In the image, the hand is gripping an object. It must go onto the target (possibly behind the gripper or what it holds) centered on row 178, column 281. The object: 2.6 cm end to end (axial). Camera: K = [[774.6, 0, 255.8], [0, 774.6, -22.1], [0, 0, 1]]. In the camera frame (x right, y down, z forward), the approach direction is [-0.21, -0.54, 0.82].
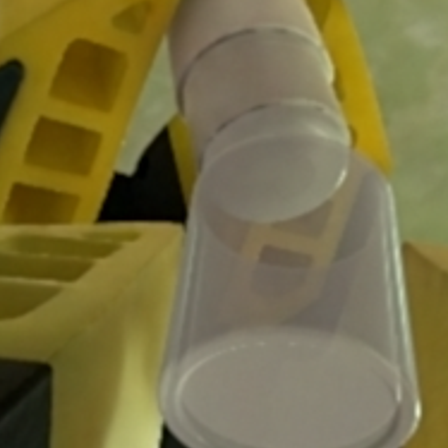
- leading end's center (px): (292, 206)
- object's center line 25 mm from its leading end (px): (286, 400)
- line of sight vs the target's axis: 50°
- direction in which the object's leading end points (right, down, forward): [0.06, -0.52, 0.85]
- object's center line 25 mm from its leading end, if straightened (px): (353, 400)
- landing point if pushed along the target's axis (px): (278, 160)
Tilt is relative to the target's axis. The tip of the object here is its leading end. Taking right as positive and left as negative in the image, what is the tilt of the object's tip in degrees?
15°
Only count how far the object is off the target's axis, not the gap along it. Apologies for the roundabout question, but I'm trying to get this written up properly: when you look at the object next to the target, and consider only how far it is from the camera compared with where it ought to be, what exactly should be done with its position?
Move it farther from the camera
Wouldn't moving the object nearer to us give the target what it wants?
No
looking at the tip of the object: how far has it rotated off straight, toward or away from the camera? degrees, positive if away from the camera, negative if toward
+6°
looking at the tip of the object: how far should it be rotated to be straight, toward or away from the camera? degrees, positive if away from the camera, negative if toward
-6°
